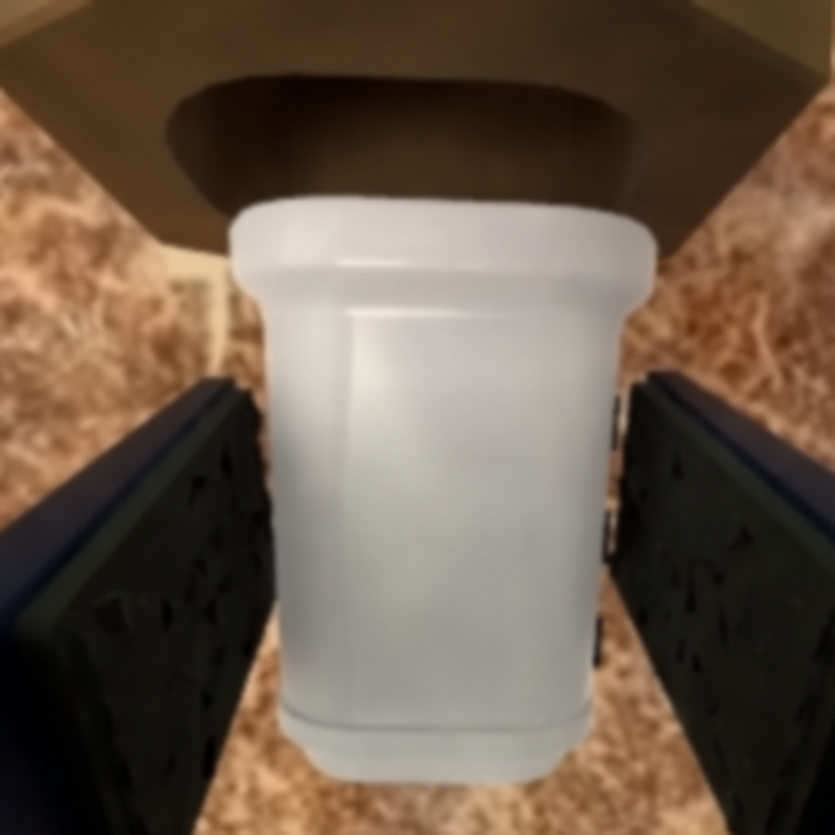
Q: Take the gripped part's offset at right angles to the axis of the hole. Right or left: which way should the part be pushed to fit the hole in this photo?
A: It should be pushed to the left.
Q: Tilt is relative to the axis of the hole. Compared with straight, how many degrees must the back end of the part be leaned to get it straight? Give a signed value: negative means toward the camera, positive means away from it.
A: -8°
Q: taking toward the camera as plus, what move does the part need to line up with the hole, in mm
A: +1.6 mm
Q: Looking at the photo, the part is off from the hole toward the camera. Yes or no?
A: No
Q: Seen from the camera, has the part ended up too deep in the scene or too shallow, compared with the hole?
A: Too deep
